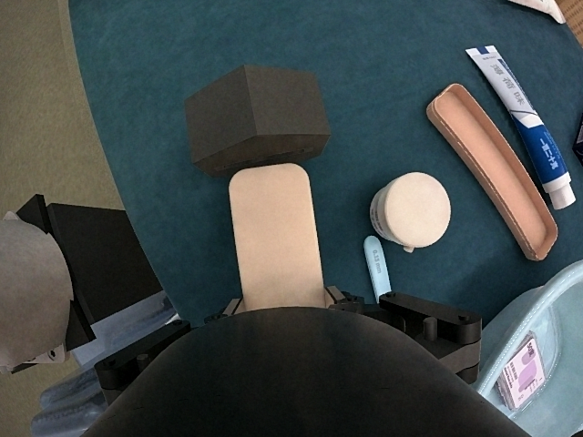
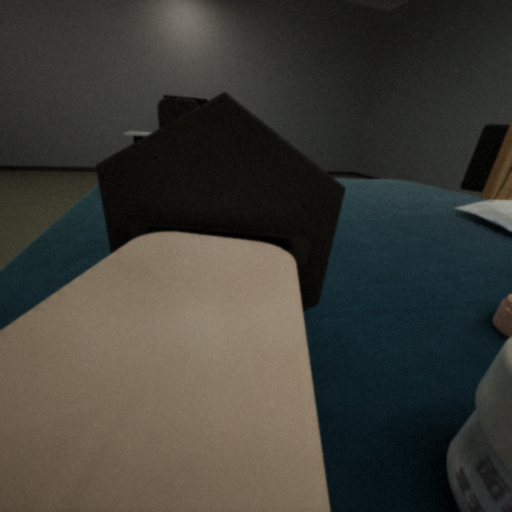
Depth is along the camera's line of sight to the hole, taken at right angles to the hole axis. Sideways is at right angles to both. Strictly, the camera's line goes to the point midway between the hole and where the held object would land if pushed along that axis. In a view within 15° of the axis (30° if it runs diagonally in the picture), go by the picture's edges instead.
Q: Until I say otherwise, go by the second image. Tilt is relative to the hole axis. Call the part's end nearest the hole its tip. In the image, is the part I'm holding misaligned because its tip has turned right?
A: Yes
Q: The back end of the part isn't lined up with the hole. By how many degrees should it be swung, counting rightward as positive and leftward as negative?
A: +4°
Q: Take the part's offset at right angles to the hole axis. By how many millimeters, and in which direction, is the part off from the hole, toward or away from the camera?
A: 2.4 mm toward the camera
